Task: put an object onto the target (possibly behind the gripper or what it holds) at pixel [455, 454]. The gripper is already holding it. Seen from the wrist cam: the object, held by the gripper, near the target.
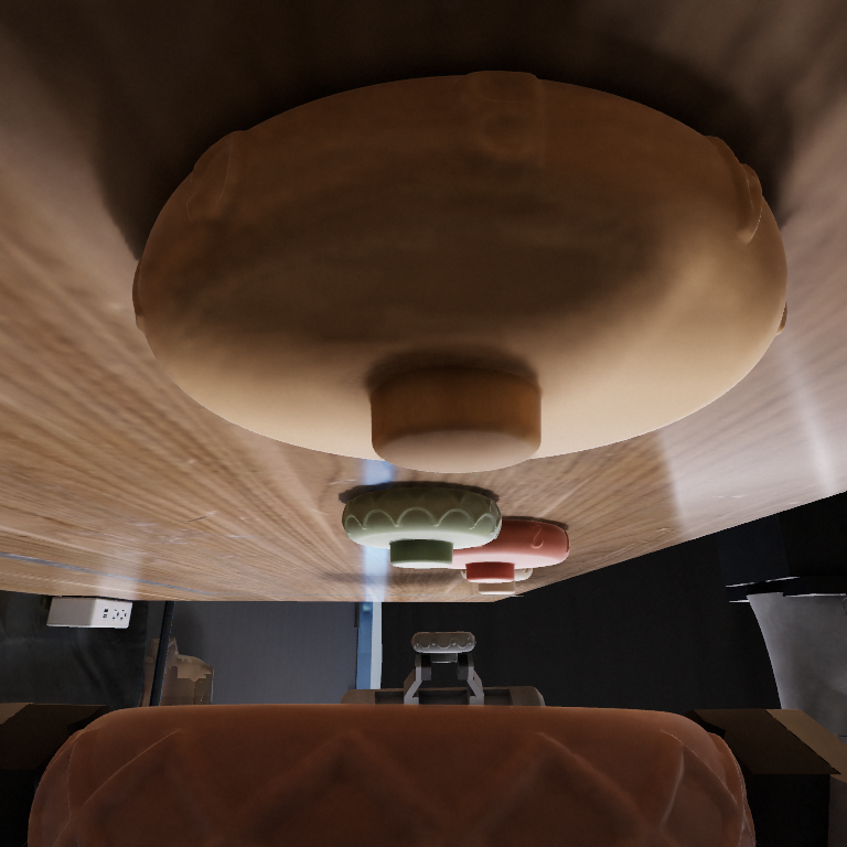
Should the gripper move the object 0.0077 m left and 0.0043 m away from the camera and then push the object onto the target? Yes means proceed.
No. That move goes the wrong way. Swing the object's tail end 8 degrees away from the camera, pivoting on its leading end. Shift the object 0.0077 m right and 0.0043 m away from the camera. Then guide it straight on.
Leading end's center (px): (400, 713)
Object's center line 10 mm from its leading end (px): (398, 806)
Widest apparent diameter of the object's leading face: 603 px
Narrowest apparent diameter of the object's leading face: 17 px
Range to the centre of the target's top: 9.2 cm
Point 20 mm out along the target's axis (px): (457, 589)
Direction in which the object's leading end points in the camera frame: [0.01, -0.89, 0.45]
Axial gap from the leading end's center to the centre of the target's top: 0.0354 m
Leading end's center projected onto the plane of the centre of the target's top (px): (404, 446)
